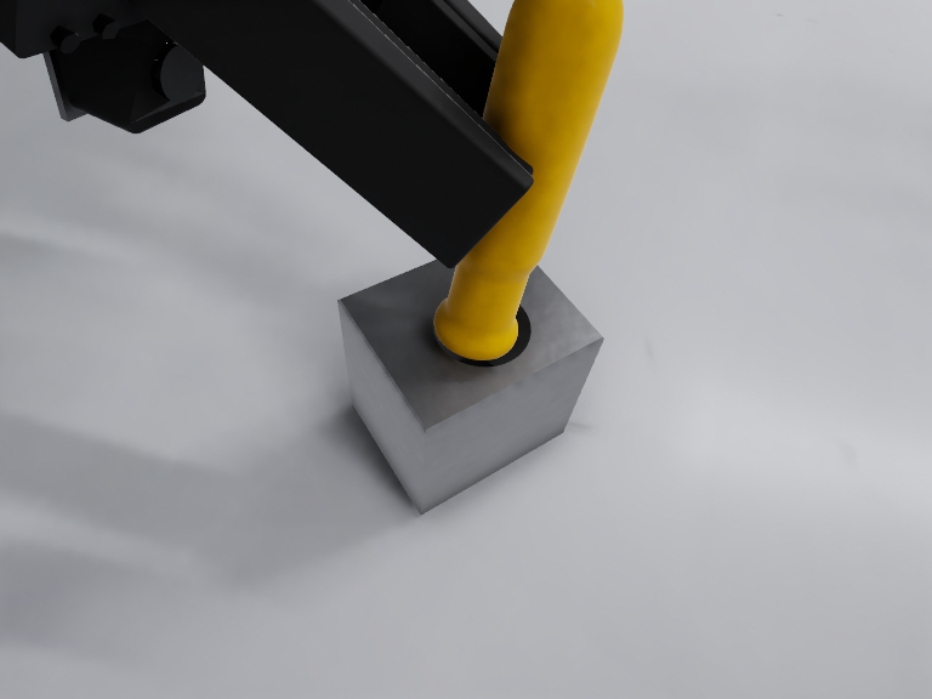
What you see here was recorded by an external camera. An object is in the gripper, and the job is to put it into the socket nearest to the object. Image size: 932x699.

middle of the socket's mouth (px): x=482, y=325
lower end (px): x=474, y=332
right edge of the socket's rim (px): x=530, y=333
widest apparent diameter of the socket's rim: 99 px
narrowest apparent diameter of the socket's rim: 78 px
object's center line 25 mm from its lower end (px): x=500, y=245
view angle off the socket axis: 38 degrees
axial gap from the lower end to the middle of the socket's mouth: 2.4 mm
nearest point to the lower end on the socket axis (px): x=483, y=319
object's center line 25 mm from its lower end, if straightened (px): x=485, y=255
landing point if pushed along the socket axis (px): x=473, y=338

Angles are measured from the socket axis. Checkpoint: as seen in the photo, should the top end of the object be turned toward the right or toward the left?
left

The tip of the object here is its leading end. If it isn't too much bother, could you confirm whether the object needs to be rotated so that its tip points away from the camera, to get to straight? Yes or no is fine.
Yes

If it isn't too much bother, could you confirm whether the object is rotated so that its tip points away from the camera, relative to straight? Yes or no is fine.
No

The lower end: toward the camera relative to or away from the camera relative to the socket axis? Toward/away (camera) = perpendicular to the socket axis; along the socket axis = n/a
toward

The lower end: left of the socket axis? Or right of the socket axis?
left

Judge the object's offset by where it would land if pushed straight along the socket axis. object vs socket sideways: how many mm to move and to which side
1.6 mm, right
